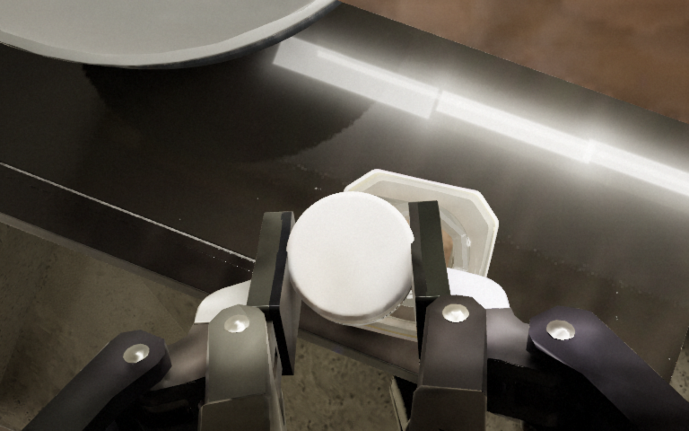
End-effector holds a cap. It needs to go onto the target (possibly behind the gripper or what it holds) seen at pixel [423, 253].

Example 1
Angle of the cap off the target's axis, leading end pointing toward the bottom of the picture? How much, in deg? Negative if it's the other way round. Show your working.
Leading end at x=355, y=264
20 mm back along its center line: x=350, y=256
If it were straight, that would be at x=355, y=264
The difference has a component of 7.7 px toward the top of the picture
At about 4.36 px/mm, that's 7.7 / 4.36 = 1.8 mm
Its back end leans asin(1.8 / 20) = 5° that way, so its leading end points toward the bottom of the picture
Final answer: 5

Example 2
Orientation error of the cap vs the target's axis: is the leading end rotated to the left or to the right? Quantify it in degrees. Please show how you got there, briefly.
Leading end at x=355, y=264
20 mm back along its center line: x=350, y=256
If it were straight, that would be at x=355, y=264
The difference has a component of 5.1 px to the left
At about 4.34 px/mm, that's 5.1 / 4.34 = 1.2 mm
Its back end leans asin(1.2 / 20) = 3° that way, so its leading end points to the right
Final answer: 3 degrees right

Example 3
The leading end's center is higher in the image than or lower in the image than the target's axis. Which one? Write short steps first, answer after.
Leading end at x=355, y=264, target at x=423, y=253
Gap along the axis ≈ 14.6 mm
Pushed straight on, it lands at x=356, y=264
Its miss has a component of 10.8 px toward the bottom of the picture
Scale that way ≈ 3.56 px/mm
Offset = 10.8 / 3.56 = 3.0 mm
Final answer: lower

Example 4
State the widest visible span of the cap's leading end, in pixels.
122

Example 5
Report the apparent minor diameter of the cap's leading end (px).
119

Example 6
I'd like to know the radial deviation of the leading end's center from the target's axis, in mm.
19.3
